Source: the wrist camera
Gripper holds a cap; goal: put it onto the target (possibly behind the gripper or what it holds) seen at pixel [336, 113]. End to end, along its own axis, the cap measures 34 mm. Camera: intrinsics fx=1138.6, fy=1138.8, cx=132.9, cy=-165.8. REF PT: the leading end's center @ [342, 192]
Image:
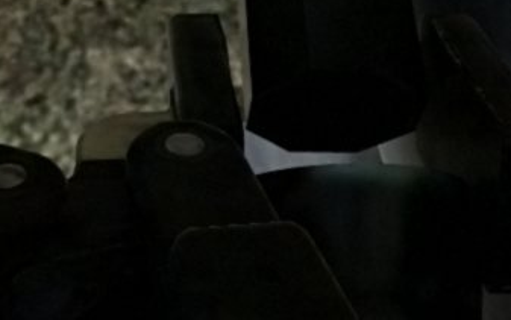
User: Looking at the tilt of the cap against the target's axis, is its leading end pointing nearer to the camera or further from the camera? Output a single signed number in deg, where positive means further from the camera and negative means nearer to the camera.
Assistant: -11
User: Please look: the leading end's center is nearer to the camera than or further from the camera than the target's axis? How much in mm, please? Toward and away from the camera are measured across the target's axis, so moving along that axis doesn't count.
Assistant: Nearer, 5 mm
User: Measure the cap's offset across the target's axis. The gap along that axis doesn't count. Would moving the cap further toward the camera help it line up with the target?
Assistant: No
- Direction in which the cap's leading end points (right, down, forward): [0.00, -0.87, 0.50]
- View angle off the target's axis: 63°
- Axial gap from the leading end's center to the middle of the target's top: 13 mm
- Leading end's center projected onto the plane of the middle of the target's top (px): [331, 98]
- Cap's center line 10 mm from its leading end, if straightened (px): [352, 271]
